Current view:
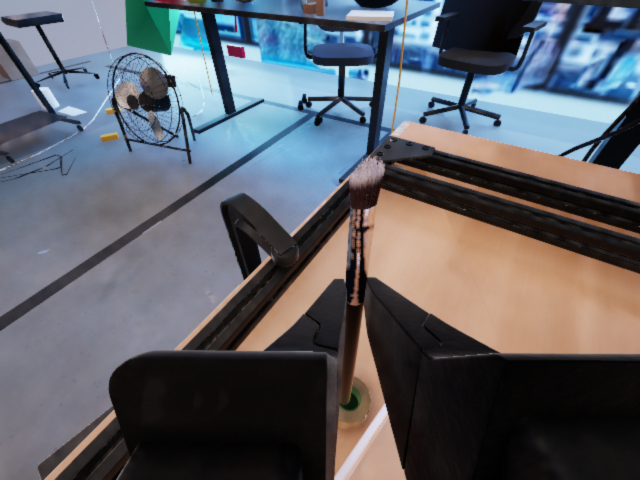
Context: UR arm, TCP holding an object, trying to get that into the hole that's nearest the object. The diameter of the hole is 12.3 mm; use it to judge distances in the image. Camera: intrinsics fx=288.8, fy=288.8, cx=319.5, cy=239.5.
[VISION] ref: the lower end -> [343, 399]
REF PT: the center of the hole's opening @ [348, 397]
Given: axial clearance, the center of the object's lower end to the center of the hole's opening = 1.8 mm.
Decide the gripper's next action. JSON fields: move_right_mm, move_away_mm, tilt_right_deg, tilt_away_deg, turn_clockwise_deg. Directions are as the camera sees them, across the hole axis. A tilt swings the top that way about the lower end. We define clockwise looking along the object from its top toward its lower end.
{"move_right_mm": 2.6, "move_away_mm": 2.0, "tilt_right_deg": 1, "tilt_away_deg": -8, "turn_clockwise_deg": 0}
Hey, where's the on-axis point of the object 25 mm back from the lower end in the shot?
[346, 376]
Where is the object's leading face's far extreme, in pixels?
[344, 393]
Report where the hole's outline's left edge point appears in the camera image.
[338, 395]
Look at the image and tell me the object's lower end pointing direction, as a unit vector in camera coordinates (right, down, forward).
[0.00, 0.80, 0.61]
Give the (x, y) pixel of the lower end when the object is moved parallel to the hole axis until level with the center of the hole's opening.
[343, 400]
